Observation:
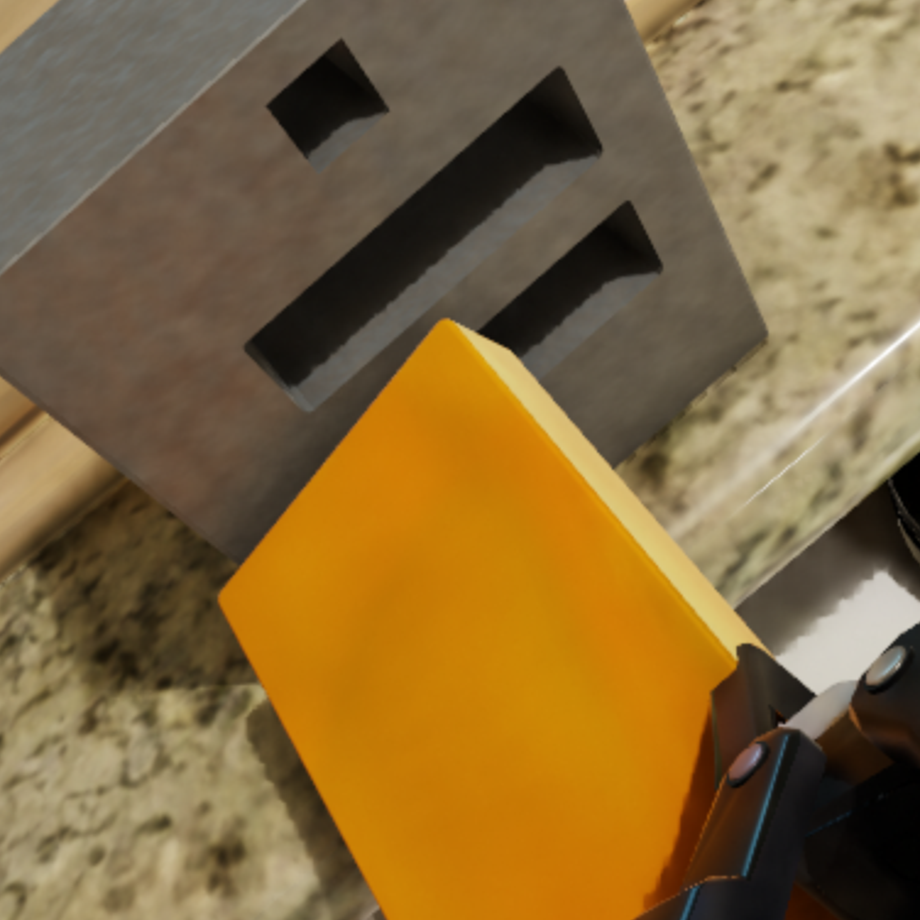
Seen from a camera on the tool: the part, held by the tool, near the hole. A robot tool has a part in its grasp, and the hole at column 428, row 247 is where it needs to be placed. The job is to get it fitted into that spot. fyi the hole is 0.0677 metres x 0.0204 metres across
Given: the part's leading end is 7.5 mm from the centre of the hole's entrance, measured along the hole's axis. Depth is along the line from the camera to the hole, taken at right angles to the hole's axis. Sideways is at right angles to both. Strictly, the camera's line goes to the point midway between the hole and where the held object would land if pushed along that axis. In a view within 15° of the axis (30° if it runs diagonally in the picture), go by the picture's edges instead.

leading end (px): [358, 472]
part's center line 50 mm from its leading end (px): [505, 685]
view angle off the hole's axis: 40°
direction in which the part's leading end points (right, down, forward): [-0.49, -0.68, 0.55]
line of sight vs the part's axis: 52°
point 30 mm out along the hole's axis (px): [524, 337]
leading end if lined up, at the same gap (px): [451, 268]
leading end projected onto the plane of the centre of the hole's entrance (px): [340, 448]
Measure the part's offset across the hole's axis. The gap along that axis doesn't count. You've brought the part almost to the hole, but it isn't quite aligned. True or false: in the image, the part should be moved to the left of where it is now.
False
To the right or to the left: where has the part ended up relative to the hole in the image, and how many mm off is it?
To the left, 34.4 mm
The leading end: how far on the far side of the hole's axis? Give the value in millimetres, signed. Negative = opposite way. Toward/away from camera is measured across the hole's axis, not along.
20.2
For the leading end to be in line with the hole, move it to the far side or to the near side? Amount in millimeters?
near side, 20.2 mm
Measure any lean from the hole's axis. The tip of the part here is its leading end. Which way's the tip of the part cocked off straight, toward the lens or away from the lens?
Toward
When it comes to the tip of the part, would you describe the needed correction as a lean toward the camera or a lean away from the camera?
Away
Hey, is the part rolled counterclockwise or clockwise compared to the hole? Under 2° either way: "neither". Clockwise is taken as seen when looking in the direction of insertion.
counterclockwise
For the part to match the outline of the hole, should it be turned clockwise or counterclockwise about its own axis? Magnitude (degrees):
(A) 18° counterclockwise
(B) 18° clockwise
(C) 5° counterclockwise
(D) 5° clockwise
B
